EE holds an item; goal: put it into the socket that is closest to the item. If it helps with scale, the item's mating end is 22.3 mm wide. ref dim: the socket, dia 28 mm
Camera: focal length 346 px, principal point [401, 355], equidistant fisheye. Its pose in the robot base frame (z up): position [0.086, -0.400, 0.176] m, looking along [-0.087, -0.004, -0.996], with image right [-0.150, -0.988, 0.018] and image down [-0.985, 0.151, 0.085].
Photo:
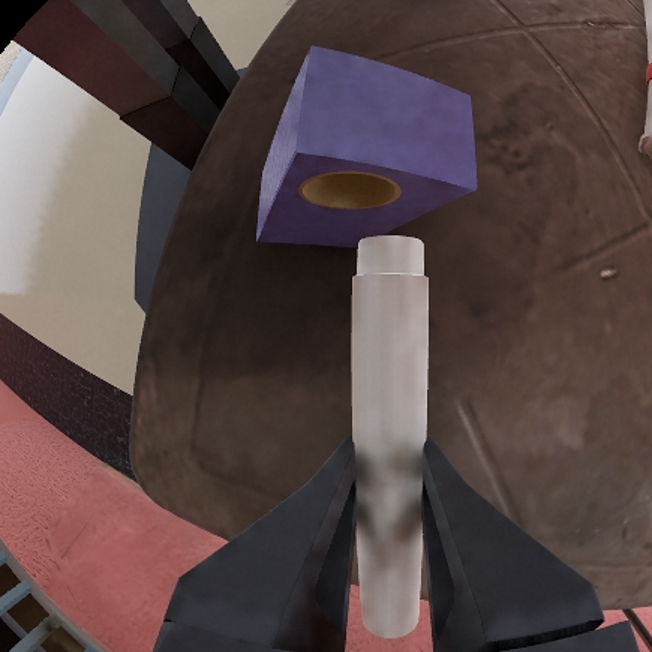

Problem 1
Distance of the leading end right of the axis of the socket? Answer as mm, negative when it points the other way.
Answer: 12

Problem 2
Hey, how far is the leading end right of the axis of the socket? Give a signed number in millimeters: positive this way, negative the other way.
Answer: 12

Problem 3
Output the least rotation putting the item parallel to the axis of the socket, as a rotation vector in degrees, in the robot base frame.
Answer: [1, 3, 0]

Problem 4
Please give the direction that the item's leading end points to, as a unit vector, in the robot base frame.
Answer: [0.99, -0.16, 0.06]

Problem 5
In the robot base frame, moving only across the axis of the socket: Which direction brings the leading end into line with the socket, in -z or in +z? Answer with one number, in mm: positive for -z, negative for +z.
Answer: 0

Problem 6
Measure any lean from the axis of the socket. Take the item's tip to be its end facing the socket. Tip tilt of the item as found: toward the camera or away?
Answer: As found, the tip is tilted 3.6° toward the camera.

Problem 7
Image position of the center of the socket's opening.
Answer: [349, 192]

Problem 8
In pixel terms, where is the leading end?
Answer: [391, 241]

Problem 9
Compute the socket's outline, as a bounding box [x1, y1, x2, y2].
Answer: [303, 173, 396, 207]

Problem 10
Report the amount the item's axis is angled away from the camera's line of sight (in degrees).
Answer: 79.6

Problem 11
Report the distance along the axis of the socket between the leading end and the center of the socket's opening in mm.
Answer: 16 mm

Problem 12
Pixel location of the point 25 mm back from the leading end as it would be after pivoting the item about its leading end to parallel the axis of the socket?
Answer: [390, 327]

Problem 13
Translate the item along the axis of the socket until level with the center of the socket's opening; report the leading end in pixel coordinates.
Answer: [391, 192]

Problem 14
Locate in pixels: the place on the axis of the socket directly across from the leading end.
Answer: [348, 241]

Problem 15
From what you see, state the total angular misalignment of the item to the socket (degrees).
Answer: 3.6
